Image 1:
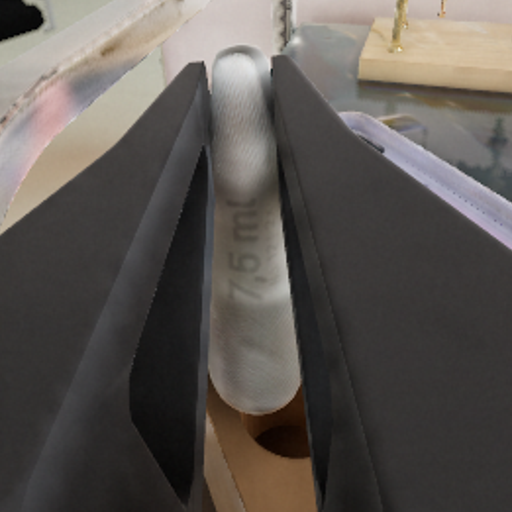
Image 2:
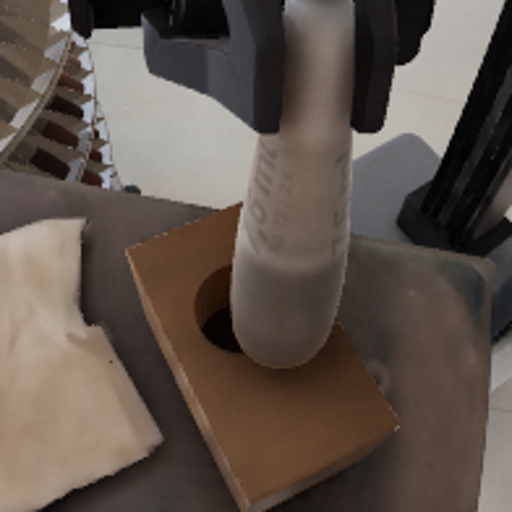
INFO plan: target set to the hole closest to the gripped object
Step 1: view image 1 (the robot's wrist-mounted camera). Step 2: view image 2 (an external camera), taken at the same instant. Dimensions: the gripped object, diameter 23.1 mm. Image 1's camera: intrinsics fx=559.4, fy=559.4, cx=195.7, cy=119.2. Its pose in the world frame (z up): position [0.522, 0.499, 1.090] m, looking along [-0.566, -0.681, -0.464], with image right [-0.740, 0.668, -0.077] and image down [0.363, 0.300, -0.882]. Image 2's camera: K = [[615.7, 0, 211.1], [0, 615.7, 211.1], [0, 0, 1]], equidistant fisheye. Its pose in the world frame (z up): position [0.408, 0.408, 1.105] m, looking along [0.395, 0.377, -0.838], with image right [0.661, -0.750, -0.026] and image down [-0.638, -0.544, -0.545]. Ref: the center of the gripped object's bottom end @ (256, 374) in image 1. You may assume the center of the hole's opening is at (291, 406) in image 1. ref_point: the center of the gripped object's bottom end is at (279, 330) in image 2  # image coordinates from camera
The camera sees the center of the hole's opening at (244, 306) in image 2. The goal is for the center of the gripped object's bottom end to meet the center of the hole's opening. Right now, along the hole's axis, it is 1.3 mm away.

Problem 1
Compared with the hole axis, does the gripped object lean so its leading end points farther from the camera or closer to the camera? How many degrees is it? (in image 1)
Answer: 7 degrees farther

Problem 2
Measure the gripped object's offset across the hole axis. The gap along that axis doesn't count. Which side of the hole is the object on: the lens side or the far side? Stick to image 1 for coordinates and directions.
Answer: the far side

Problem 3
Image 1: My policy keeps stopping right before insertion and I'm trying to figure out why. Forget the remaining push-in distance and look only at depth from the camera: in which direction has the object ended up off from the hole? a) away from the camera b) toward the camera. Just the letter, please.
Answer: a
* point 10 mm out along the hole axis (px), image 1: (291, 377)
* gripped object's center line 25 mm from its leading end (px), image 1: (252, 309)
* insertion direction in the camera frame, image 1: [0.08, 0.88, 0.46]
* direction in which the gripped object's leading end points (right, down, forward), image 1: [0.10, 0.82, 0.56]
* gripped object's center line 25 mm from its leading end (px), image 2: (288, 270)
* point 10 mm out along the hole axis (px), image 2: (245, 288)
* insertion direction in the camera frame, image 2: [0.03, 0.55, 0.84]
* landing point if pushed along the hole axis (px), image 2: (279, 332)
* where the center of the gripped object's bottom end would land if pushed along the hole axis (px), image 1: (256, 378)
